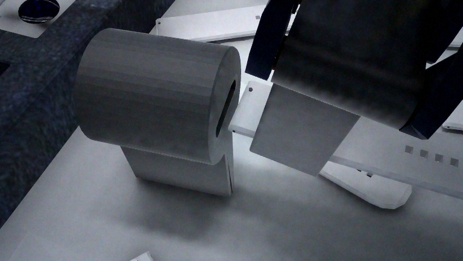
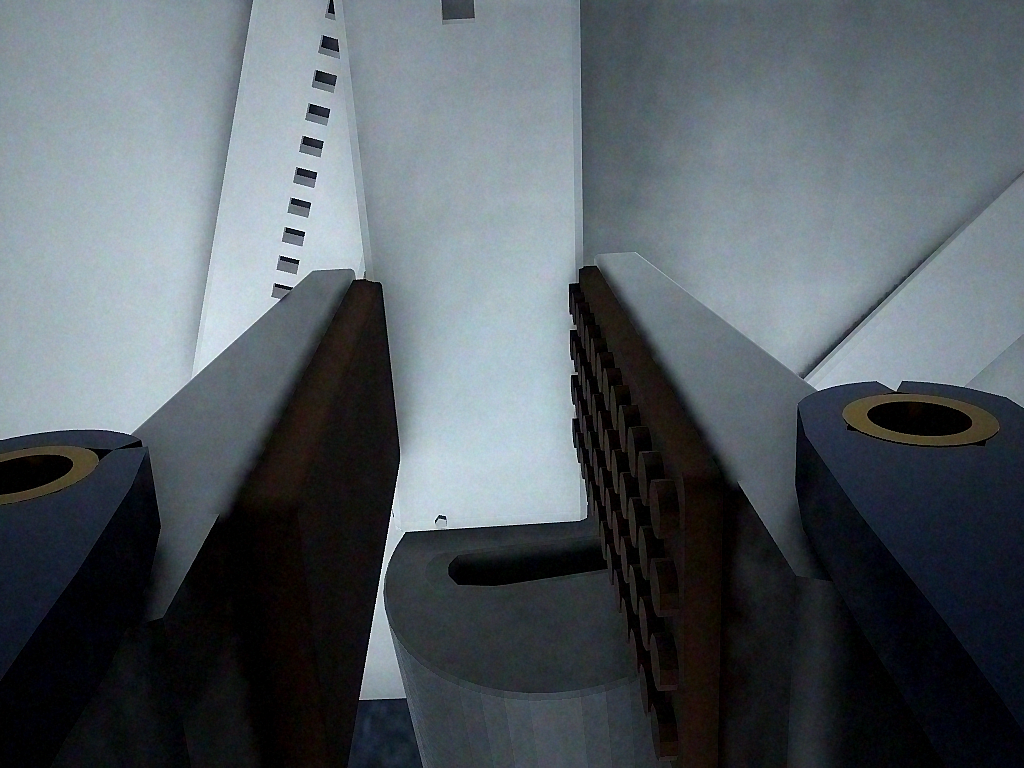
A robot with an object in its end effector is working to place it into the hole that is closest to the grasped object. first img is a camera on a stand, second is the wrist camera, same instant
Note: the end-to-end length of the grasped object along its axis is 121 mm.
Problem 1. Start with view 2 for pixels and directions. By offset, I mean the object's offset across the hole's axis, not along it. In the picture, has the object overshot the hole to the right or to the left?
It has overshot to the left.
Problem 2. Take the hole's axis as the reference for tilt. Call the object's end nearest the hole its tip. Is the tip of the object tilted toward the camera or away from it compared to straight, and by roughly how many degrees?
Toward the camera, 4.2°
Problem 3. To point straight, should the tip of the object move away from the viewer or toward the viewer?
away
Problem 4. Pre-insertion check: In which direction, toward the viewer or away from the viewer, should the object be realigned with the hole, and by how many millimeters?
Toward the viewer, 5.3 mm
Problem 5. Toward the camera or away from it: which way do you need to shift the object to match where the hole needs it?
Toward
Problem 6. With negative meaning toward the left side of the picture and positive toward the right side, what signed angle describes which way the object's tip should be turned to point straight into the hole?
+4.0°
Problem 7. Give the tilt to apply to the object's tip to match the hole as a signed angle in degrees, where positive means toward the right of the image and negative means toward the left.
+4.0°
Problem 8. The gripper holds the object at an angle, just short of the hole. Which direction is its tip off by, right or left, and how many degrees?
Left, 4.0 degrees
